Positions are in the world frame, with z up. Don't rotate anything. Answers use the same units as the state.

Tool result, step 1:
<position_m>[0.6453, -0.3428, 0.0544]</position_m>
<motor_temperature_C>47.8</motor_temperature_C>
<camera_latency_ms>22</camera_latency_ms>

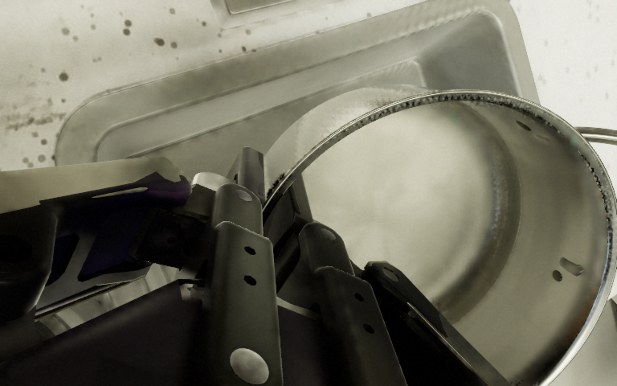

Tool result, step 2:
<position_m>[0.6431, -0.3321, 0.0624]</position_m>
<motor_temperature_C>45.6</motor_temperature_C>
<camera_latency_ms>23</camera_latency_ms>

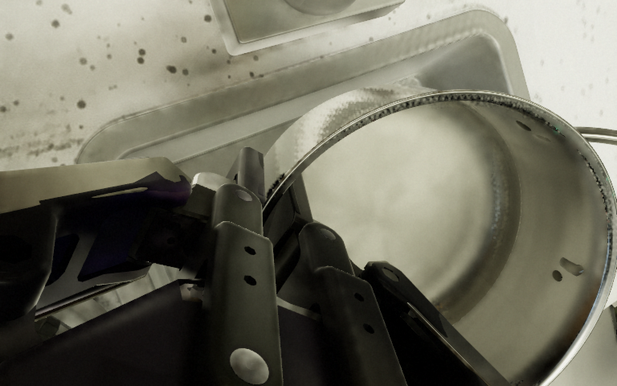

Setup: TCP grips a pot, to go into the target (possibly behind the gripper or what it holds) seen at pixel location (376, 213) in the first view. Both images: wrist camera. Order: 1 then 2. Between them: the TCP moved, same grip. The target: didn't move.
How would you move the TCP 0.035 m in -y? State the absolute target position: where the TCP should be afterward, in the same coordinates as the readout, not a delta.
[0.6431, -0.3671, 0.0624]
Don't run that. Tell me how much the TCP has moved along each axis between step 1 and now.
[-0.0022, 0.0107, 0.0080]
